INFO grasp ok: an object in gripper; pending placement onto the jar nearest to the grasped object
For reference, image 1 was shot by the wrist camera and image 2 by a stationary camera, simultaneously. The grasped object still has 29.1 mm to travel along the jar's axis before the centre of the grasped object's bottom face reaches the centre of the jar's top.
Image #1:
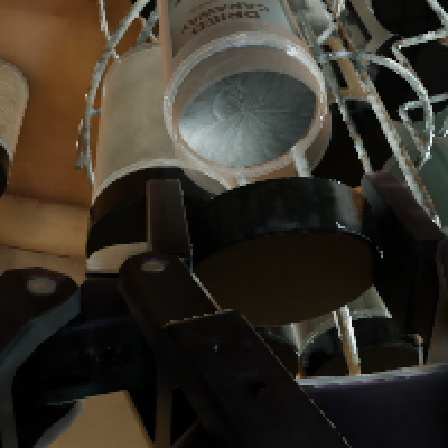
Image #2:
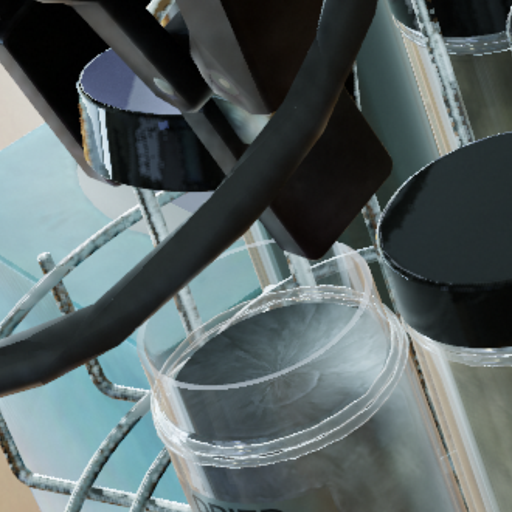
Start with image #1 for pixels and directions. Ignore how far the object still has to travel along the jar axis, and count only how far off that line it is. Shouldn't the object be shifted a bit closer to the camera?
Yes
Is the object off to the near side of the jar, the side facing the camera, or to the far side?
far
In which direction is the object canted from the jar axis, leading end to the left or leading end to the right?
right
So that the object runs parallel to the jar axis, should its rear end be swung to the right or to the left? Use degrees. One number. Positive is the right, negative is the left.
3
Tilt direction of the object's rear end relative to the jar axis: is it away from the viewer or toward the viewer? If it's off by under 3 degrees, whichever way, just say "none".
away
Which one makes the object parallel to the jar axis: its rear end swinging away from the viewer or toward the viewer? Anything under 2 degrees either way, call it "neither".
toward
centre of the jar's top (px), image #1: (253, 136)
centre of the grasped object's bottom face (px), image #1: (275, 235)
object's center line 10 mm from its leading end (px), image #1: (281, 274)
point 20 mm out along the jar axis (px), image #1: (265, 186)
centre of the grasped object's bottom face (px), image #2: (223, 139)
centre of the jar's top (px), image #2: (253, 310)
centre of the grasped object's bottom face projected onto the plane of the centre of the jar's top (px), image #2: (276, 283)
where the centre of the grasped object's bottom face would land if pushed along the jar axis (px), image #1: (258, 159)
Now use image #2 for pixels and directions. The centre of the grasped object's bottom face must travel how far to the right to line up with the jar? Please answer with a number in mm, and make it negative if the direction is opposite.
-5
